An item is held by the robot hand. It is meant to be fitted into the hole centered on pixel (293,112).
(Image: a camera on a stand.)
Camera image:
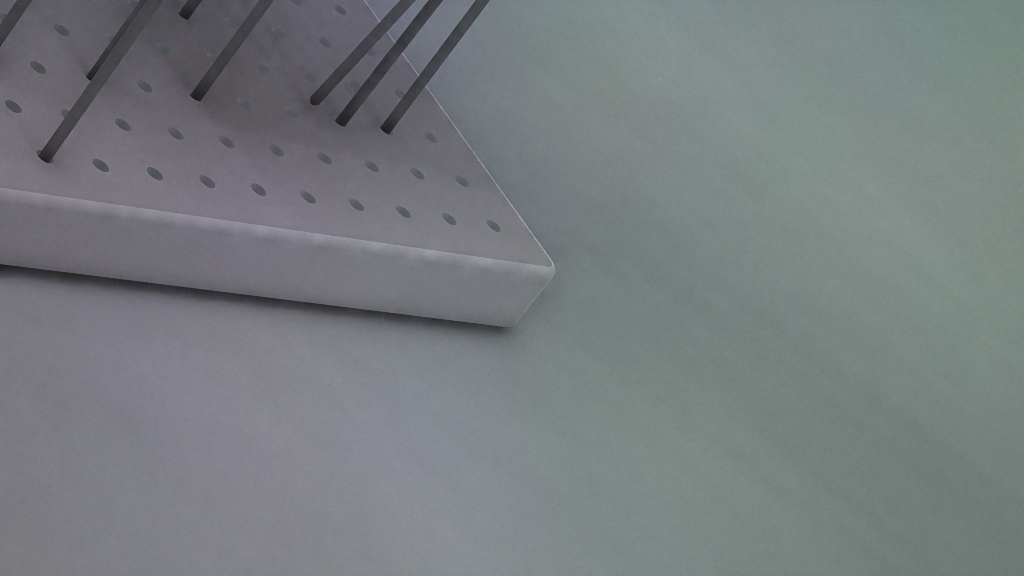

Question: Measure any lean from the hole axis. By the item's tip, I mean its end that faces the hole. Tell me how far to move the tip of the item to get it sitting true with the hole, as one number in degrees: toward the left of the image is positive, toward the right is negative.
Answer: -5.4°
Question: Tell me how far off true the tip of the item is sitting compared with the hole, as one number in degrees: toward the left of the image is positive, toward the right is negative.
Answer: 5.4°
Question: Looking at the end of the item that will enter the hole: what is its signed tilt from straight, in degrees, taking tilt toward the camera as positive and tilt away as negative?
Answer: -4.8°
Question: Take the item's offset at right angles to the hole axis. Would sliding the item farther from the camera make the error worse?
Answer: Yes
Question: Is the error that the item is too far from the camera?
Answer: Yes
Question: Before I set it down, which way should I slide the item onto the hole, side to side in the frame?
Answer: Left
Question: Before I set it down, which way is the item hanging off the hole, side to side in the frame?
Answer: Right
